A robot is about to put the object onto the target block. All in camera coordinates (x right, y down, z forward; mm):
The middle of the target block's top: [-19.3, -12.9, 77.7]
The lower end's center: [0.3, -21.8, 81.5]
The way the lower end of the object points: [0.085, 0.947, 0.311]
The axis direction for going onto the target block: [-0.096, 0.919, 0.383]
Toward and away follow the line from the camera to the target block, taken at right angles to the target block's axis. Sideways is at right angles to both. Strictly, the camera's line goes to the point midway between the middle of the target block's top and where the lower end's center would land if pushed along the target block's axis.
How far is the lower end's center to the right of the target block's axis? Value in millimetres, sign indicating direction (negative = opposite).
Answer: 19.5
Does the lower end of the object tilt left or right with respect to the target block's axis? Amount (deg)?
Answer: Right, 10°
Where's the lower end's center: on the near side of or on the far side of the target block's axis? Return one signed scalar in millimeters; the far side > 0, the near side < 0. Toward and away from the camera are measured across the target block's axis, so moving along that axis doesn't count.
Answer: 5.1
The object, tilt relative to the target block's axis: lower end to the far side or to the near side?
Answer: Near side
